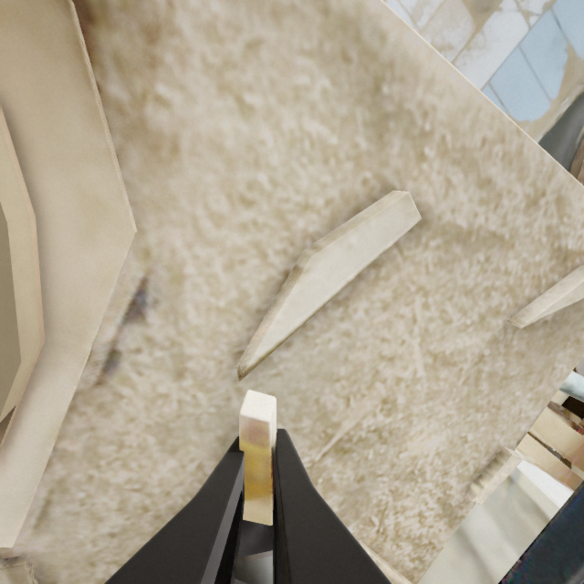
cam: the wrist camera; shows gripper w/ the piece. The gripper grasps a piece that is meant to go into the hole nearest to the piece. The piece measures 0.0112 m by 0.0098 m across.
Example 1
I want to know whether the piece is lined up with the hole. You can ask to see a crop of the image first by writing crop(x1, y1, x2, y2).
crop(160, 374, 370, 584)
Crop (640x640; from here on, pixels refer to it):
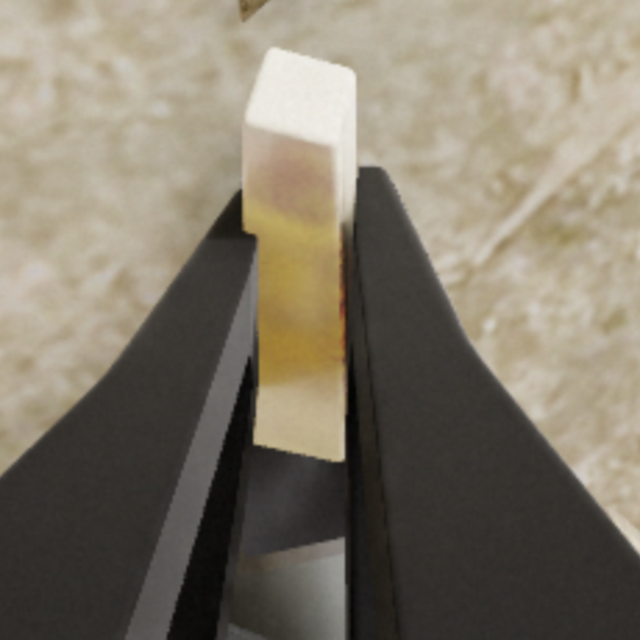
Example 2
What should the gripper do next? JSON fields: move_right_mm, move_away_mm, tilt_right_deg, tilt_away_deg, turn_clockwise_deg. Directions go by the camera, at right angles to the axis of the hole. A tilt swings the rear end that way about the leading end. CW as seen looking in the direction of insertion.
{"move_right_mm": -0.3, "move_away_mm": -4.1, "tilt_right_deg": 0, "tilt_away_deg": 6, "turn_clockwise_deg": -21}
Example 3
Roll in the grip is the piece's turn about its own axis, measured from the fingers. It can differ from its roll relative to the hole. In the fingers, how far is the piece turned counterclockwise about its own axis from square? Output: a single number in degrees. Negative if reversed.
-10
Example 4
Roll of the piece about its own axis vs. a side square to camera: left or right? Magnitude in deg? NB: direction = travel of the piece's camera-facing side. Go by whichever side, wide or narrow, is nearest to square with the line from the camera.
14° left
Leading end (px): [304, 411]
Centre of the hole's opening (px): [301, 482]
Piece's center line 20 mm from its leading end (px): [303, 288]
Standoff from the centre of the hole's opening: 0.52 cm
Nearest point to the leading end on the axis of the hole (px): [301, 448]
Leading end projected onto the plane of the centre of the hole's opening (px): [304, 445]
